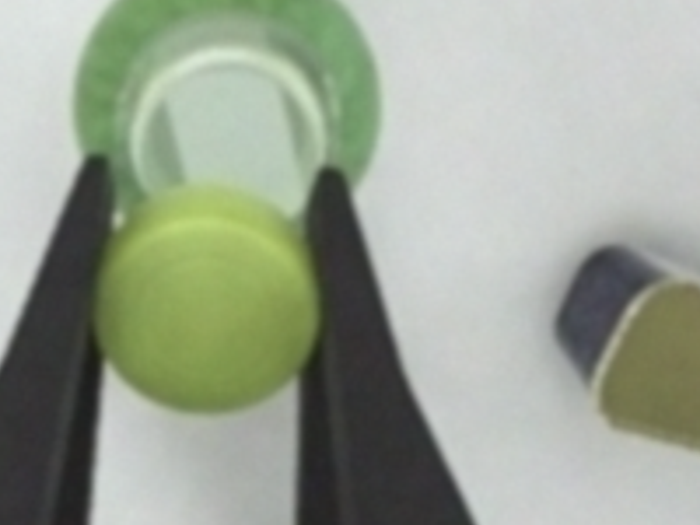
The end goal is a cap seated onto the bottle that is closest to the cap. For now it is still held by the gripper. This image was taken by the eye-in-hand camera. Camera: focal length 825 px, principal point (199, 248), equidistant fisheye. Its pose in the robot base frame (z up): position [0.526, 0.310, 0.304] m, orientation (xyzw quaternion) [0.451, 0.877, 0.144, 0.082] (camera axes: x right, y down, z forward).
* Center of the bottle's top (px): (228, 159)
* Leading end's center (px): (207, 285)
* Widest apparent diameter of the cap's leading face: 214 px
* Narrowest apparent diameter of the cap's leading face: 197 px
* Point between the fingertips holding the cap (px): (213, 173)
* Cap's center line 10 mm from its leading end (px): (205, 315)
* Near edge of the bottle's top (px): (226, 69)
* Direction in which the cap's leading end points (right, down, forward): [0.03, -0.34, 0.94]

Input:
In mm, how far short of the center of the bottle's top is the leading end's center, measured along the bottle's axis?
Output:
Can't tell exactly when looking along the axis: probably 3 to 16 mm. A side view would help.
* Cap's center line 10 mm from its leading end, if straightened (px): (206, 314)
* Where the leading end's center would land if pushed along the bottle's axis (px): (207, 267)

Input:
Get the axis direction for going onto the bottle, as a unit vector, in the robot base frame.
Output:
[0.00, 0.00, -1.00]

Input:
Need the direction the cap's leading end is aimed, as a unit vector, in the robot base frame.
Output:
[-0.02, 0.01, -1.00]

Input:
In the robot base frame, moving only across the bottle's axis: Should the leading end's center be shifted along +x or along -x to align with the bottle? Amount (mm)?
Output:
-x, 15 mm

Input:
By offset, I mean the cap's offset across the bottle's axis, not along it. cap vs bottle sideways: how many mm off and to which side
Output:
3 mm, left

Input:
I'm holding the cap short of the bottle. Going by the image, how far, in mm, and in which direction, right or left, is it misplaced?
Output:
3 mm, left

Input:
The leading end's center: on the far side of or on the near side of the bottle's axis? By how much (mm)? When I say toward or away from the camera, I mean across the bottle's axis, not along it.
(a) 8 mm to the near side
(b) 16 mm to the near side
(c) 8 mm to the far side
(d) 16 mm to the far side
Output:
d

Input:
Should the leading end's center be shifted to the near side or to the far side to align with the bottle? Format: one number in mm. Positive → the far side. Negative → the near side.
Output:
-16
